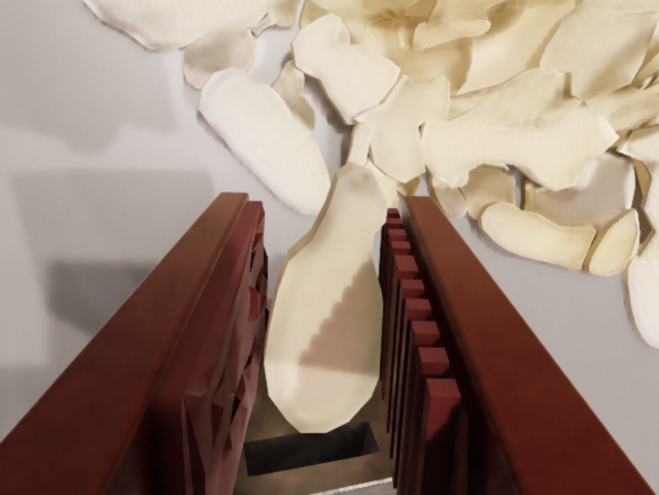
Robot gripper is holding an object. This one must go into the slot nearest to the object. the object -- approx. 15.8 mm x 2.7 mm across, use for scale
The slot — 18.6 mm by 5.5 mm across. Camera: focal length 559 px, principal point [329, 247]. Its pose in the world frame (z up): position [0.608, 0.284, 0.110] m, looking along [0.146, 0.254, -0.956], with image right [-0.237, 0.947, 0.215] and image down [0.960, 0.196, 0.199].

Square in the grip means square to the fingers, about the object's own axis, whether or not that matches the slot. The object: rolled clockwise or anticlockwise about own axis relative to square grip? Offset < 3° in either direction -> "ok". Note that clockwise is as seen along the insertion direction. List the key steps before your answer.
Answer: Across its leading end, its midline runs from [287, 427] to [342, 427]
Square in the fingers, that would run from [287, 423] to [343, 431]
So it's rolled about 14° anticlockwise
Final answer: Anticlockwise
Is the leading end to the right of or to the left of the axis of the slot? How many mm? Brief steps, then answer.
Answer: Leading end at [315, 427], slot at [312, 447]
Gap along the axis ≈ 4.2 mm
Pushed straight in, it lands at [312, 447]
Its miss has a component of 0.1 px to the right
Scale that way ≈ 7.32 px/mm
Offset = 0.1 / 7.32 = 0.0 mm
Final answer: 0.0 mm
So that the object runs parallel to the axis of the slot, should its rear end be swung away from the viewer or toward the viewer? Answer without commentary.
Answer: Toward
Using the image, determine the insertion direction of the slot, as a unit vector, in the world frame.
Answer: [0.91, 0.19, -0.38]
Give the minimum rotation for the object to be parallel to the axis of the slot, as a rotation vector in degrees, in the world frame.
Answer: [-2, 18, 5]
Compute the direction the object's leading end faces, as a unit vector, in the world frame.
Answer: [0.99, 0.11, -0.08]
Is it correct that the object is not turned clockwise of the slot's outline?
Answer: No
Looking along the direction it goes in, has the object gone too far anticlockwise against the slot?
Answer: No
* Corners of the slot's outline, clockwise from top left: [241, 442], [368, 420], [382, 452], [248, 477]
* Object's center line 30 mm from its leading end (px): [350, 206]
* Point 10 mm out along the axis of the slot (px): [320, 397]
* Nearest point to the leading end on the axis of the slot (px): [315, 427]
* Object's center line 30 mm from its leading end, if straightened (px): [345, 236]
